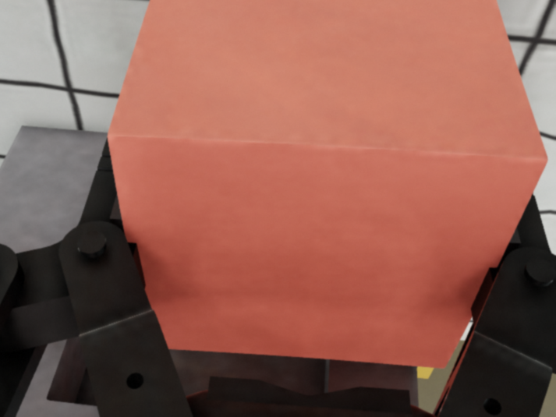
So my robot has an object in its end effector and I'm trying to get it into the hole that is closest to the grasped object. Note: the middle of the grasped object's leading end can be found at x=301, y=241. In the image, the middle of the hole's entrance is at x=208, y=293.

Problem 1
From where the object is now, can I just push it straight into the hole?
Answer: No. Twist the object 3° clockwise, as seen from its back end. Shift the object 26.5 mm left and 2.9 mm toward the camera. Then push it straight in.
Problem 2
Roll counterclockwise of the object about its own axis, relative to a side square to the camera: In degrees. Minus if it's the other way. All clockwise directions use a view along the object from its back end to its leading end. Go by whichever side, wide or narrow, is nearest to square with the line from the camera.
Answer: 2
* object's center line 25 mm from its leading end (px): x=307, y=177
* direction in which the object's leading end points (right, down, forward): [0.00, 0.67, 0.74]
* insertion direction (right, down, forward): [0.01, 0.66, 0.75]
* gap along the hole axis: 20.3 mm
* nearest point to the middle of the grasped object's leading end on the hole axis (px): x=202, y=252
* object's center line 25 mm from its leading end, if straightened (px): x=306, y=178
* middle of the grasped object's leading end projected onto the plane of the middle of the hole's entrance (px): x=298, y=283
